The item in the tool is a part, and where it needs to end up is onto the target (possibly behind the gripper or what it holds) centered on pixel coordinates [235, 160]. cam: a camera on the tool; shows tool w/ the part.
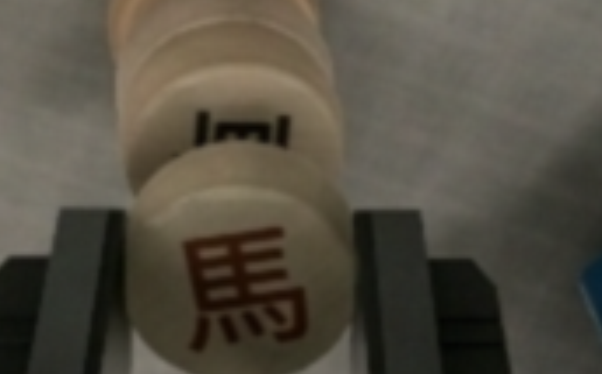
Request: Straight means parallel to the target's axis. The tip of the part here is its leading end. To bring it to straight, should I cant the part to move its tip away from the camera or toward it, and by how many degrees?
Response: Tip toward the camera, 4.1°
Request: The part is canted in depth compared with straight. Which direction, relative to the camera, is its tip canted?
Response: Away from the camera
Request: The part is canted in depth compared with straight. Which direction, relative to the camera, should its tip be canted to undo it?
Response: Toward the camera
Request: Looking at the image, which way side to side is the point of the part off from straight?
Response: Right
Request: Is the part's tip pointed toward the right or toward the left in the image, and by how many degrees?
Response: Toward the right, 5.4°
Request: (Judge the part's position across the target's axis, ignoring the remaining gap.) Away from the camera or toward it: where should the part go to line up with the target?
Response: Toward it
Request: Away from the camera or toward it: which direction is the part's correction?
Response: Toward the camera.
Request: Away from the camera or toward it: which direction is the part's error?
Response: Away from the camera.
